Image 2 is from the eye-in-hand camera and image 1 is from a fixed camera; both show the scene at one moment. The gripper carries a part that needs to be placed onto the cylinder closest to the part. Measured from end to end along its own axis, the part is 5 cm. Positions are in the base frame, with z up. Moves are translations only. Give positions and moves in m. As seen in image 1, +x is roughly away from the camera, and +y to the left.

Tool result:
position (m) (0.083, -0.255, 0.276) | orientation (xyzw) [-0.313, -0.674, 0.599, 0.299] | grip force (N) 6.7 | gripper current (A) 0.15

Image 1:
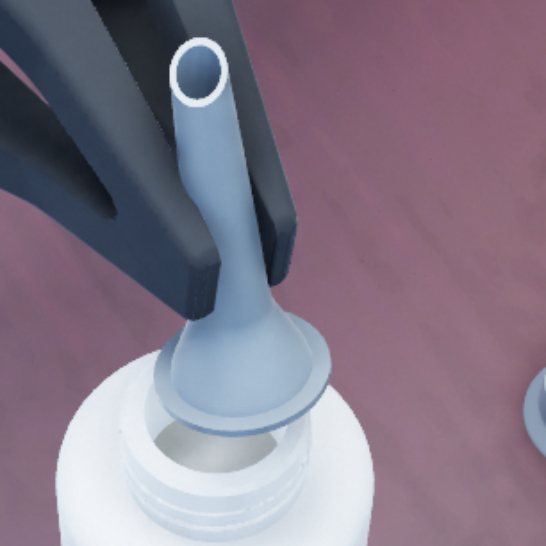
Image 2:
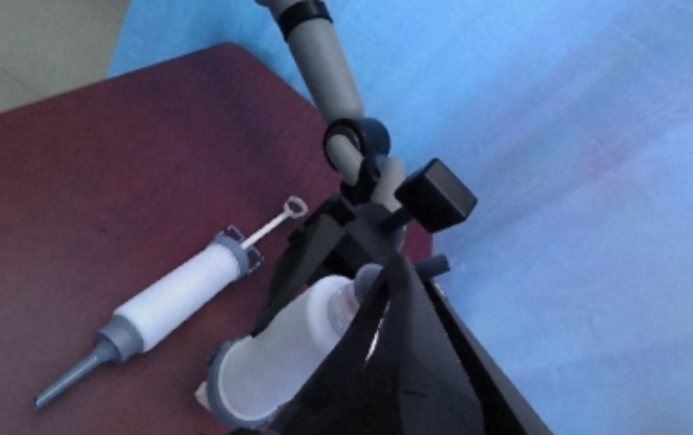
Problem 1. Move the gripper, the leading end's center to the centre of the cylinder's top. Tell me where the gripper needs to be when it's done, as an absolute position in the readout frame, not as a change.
(0.083, -0.252, 0.266)
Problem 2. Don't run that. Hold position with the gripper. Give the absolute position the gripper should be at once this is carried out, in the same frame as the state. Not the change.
(0.083, -0.255, 0.276)
